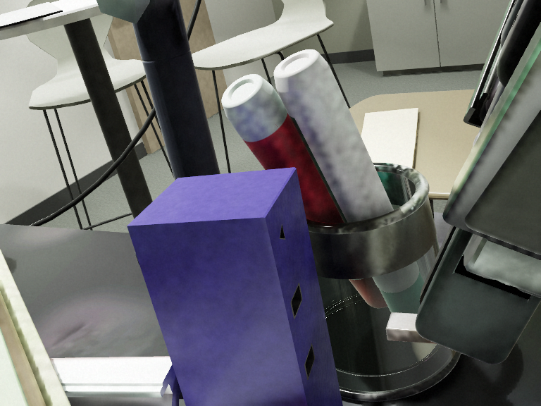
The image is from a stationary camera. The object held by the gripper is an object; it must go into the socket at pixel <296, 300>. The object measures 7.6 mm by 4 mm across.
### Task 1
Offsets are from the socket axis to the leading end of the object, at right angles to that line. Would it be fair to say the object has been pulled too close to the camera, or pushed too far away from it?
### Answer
pushed

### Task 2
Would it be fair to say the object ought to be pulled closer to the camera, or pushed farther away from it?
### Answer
pulled

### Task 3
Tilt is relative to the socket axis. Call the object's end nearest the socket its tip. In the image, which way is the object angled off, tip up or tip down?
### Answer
Tip up

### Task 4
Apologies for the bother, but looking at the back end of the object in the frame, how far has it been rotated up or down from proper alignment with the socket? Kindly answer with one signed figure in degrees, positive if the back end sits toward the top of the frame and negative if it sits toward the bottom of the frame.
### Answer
-4°

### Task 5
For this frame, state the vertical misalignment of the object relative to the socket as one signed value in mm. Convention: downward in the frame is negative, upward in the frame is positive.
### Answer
-6.8 mm

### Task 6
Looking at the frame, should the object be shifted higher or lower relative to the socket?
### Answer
Higher

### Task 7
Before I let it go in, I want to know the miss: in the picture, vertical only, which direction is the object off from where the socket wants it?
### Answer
Down

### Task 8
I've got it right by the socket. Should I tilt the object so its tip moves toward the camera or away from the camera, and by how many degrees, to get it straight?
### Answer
Tip toward the camera, 4°

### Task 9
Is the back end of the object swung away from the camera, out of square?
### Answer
No

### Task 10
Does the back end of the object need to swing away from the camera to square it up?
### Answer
Yes
